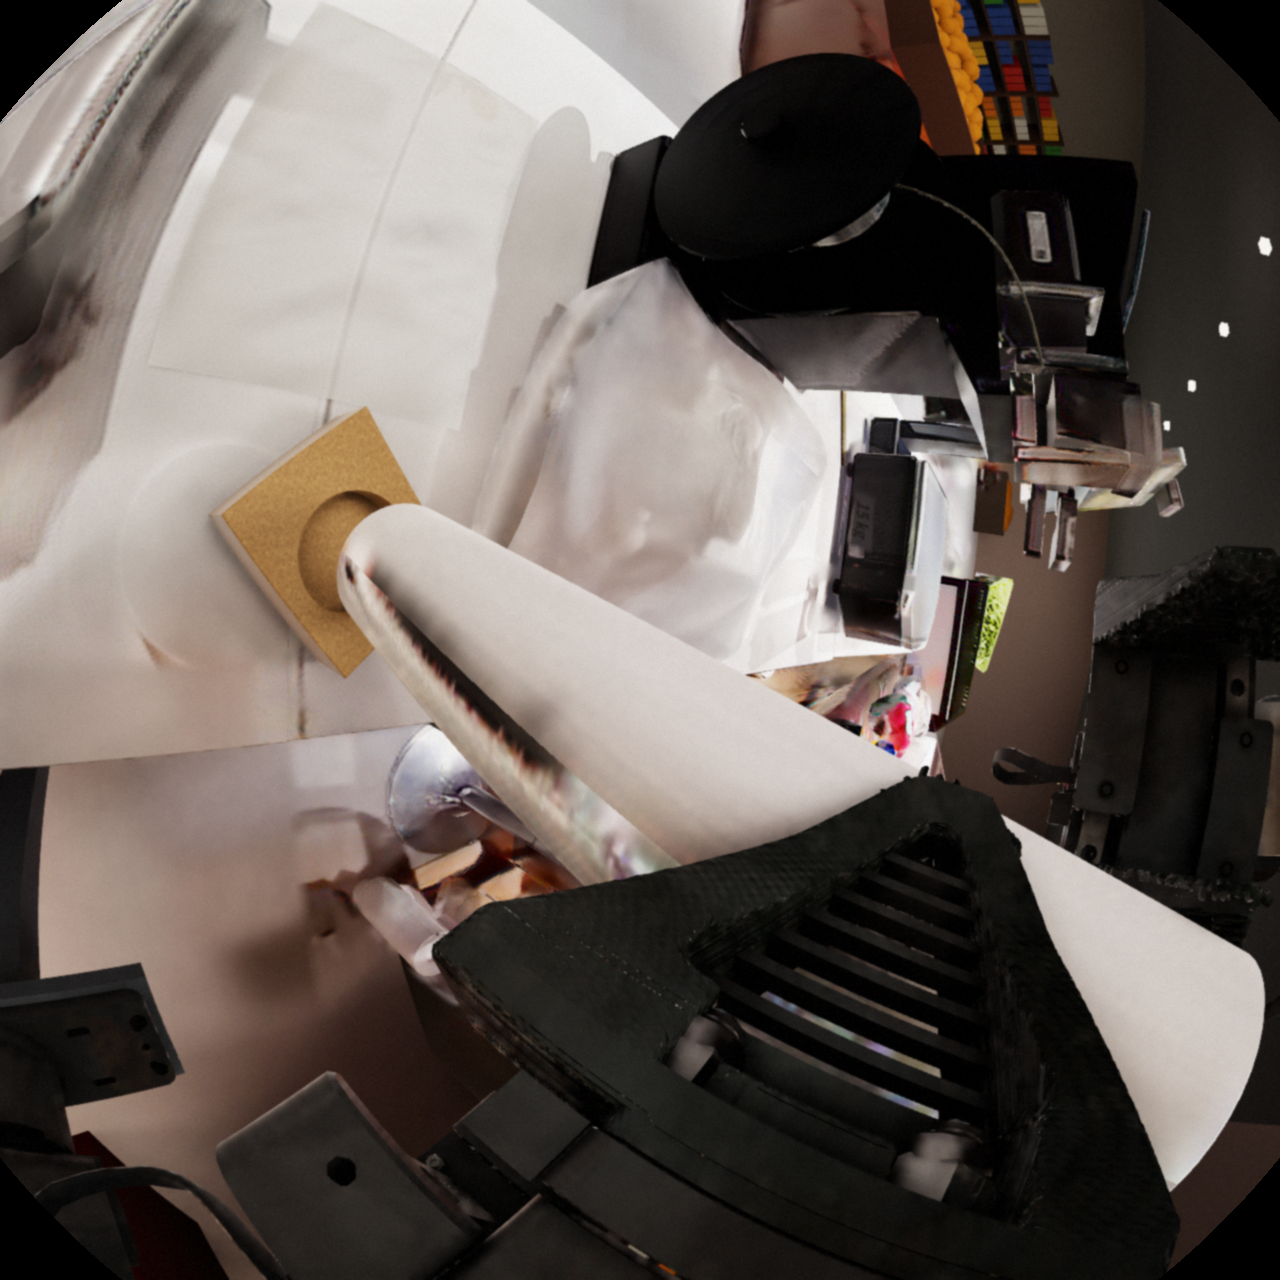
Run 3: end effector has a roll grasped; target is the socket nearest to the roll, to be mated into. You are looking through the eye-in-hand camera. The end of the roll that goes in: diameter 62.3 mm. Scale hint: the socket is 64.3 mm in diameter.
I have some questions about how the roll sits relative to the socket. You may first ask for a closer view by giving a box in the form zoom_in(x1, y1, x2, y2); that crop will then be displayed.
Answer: zoom_in(170, 230, 880, 940)
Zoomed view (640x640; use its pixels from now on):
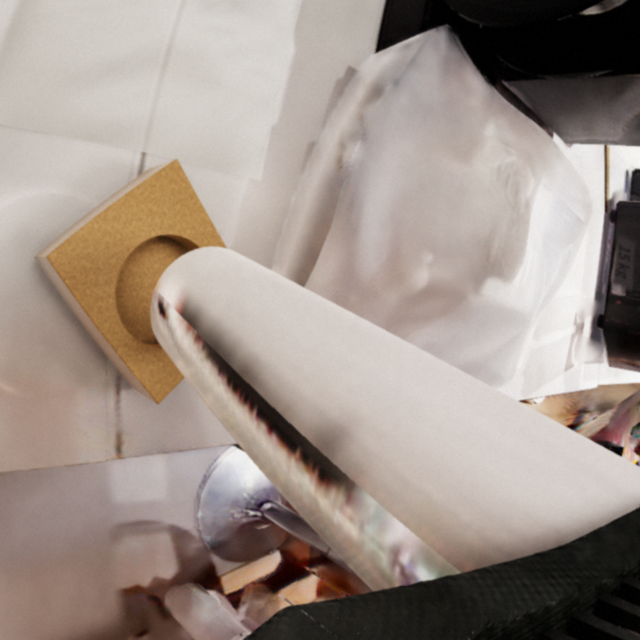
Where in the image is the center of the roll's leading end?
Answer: (207,305)
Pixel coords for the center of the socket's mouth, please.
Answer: (167,292)
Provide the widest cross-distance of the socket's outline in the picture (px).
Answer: 115 px
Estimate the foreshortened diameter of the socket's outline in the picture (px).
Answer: 100 px
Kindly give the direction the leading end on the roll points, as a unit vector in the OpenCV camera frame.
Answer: [-0.67, -0.38, 0.64]
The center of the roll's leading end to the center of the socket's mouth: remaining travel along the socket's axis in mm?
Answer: 38 mm
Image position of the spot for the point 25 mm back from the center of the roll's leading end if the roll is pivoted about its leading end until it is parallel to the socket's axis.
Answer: (231,310)
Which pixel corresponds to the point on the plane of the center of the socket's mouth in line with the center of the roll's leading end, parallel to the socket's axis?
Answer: (177,300)
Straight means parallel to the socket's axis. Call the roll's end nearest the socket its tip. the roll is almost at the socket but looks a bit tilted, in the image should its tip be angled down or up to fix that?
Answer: its tip should be angled down.
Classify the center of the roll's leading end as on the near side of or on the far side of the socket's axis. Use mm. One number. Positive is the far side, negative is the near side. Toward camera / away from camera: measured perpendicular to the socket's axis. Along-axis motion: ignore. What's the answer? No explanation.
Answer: 7
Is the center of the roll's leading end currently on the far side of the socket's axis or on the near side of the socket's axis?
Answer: far side
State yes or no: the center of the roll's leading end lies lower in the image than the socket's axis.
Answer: yes
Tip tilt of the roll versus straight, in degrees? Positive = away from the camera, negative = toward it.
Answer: +5°
